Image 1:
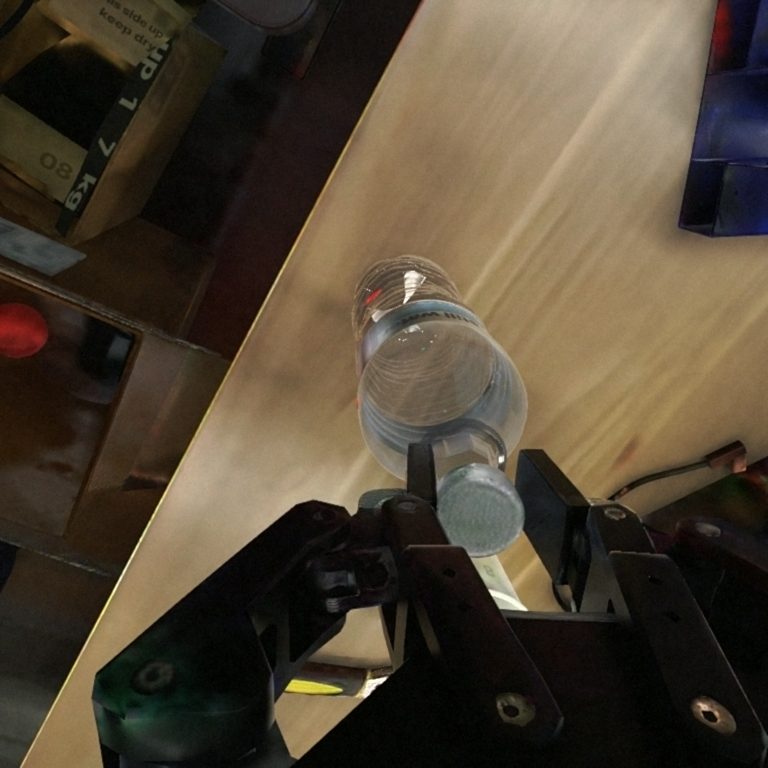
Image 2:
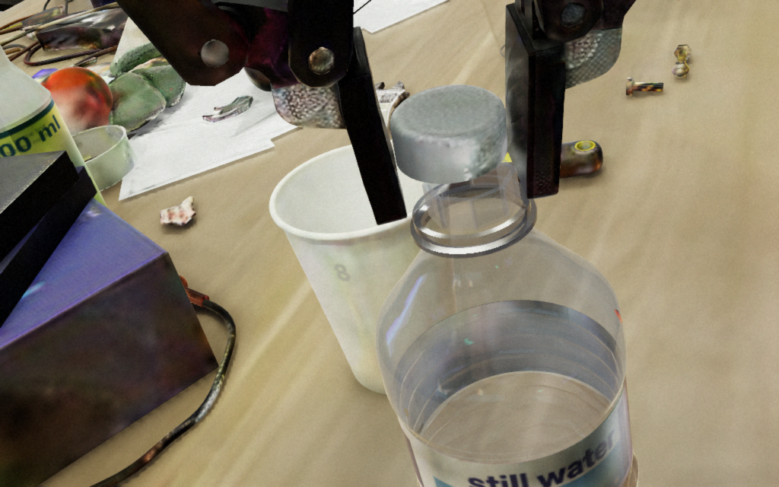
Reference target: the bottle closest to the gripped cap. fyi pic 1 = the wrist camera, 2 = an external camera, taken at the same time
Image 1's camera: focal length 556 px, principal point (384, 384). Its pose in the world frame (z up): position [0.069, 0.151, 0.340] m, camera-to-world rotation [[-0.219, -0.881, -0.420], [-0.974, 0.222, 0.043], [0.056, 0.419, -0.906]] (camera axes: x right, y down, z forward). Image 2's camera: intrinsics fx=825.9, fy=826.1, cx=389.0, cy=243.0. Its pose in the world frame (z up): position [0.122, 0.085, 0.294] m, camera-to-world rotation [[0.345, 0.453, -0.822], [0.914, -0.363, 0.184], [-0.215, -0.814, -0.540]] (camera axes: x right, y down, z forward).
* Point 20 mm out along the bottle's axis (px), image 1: (480, 519)
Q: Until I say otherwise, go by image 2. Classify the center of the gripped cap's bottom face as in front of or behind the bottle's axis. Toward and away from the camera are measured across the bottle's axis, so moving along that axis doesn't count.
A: Behind
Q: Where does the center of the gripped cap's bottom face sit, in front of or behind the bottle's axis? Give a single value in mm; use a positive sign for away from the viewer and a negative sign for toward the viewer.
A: 5.9
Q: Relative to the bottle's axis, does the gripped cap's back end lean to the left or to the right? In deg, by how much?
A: 2° right
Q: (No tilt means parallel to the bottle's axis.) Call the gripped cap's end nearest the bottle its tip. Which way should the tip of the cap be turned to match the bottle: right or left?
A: Right
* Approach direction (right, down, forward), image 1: [-0.06, -0.42, 0.91]
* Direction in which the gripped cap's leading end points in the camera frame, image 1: [-0.02, -0.36, 0.93]
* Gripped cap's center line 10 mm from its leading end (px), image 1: (480, 521)
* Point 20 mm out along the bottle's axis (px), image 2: (453, 96)
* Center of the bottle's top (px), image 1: (466, 477)
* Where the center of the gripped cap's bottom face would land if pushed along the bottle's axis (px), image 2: (454, 166)
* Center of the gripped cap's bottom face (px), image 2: (451, 151)
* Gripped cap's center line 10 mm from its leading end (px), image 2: (445, 113)
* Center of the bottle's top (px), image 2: (468, 176)
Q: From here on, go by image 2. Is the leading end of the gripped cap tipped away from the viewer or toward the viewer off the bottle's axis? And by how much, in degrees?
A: 4° away
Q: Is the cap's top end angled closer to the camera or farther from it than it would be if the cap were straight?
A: It's angled closer to the camera.
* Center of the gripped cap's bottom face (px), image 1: (474, 501)
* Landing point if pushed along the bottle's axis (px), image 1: (471, 493)
